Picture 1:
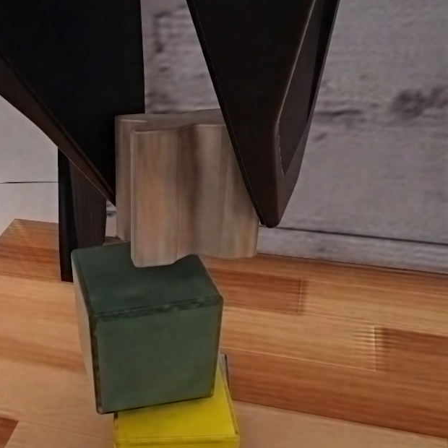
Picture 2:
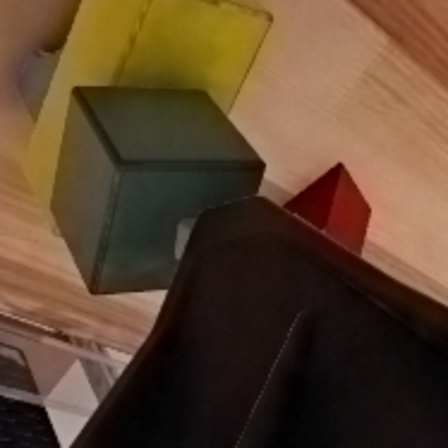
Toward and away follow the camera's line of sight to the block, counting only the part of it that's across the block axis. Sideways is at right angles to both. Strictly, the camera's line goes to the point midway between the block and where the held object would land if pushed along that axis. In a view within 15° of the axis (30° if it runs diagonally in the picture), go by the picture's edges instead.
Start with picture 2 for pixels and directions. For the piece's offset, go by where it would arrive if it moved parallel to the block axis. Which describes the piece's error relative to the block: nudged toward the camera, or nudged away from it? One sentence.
It's nudged away from the camera.

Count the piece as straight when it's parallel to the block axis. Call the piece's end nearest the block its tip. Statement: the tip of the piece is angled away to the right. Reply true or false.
false

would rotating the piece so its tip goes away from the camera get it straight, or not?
no

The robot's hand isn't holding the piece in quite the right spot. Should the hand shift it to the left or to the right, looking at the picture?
It should shift it to the left.

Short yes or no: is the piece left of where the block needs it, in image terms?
No
